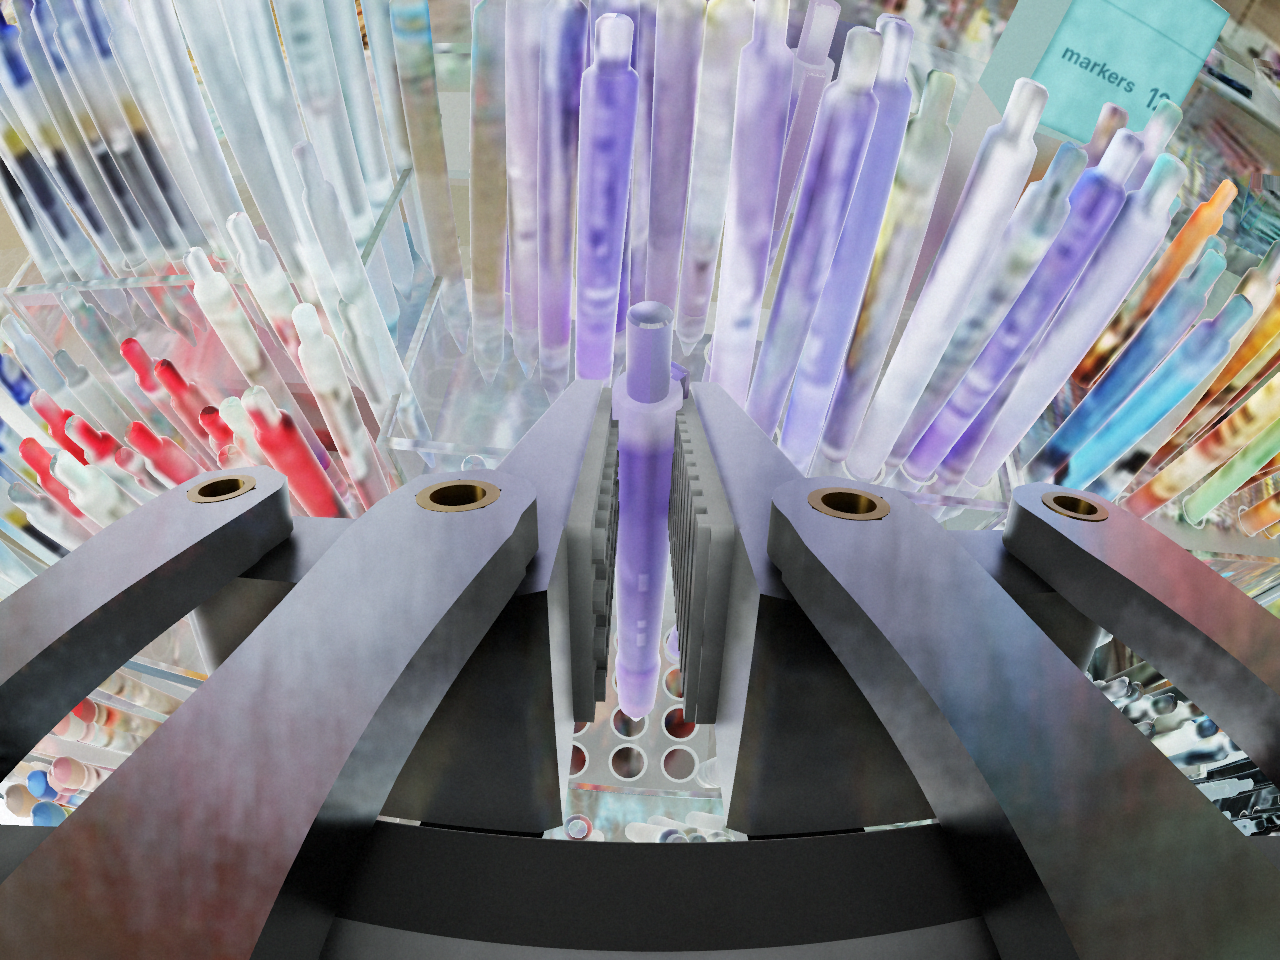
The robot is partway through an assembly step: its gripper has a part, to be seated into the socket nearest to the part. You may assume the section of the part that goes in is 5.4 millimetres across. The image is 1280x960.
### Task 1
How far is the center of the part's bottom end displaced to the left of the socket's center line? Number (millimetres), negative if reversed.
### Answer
0.0
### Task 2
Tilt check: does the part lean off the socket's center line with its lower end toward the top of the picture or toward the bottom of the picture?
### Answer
Down
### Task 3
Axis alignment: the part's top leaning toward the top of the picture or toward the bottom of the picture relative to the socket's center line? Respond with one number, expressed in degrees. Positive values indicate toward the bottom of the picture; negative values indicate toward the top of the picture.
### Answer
-13
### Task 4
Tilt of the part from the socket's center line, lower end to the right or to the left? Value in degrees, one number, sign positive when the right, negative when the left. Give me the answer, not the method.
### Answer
3
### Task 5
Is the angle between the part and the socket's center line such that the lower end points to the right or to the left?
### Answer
Right
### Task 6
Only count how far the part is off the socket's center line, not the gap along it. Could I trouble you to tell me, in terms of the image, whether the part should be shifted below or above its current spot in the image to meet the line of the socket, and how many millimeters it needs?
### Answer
Above, 3.2 mm
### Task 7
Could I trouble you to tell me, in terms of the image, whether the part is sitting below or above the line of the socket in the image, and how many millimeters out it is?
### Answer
Below, 3.2 mm
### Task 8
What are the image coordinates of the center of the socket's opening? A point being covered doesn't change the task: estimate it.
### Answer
(629, 721)
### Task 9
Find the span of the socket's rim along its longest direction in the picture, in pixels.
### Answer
33 px
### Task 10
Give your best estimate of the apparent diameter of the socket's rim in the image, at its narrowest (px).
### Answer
31 px
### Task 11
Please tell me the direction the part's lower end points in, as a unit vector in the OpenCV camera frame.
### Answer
[-0.02, 0.65, 0.76]
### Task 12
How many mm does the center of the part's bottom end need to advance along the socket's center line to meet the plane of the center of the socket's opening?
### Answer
Unclear when looking along the axis: about 29 to 54 mm. A look from the side would help.
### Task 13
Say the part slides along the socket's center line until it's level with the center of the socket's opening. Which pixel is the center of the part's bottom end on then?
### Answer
(629, 729)
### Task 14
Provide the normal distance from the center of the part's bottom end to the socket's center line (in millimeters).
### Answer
3.2 mm
